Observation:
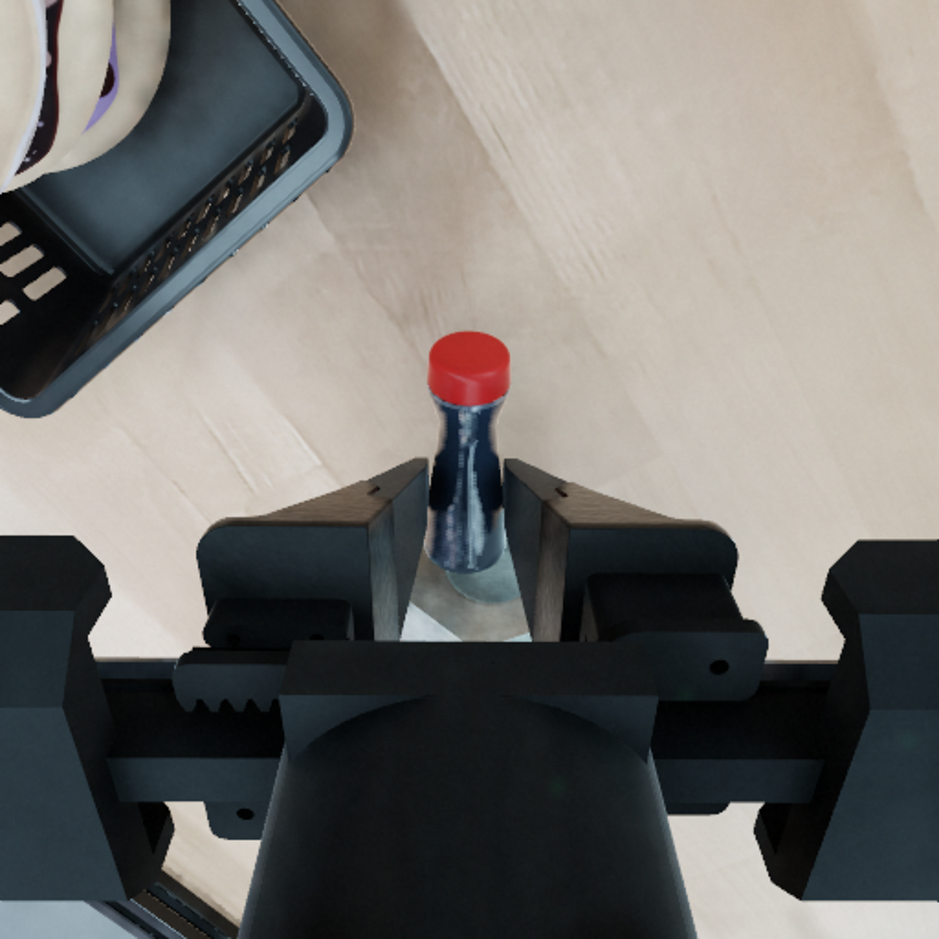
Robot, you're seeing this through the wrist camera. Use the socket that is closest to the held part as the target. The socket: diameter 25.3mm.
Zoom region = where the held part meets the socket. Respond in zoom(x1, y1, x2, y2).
zoom(270, 270, 620, 620)
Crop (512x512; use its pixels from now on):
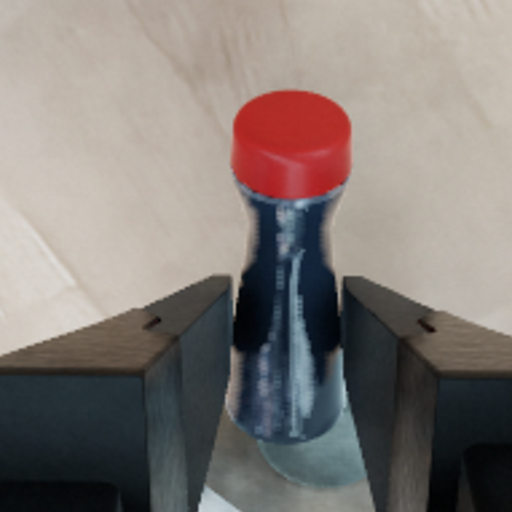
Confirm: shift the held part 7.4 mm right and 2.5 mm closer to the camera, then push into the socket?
No. Swing the held part's back end 4° closer to the camera, pivoting on its leading end. Then make that move, and push it straight in.
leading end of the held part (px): (285, 399)
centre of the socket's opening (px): (323, 430)
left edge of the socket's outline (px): (256, 428)
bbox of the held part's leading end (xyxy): [224, 355, 345, 447]
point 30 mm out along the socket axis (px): (328, 326)
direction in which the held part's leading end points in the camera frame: [-0.02, 0.72, 0.69]
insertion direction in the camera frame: [-0.01, 0.67, 0.74]
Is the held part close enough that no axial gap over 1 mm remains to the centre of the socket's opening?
no
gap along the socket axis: 5.8 mm
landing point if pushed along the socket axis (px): (285, 418)
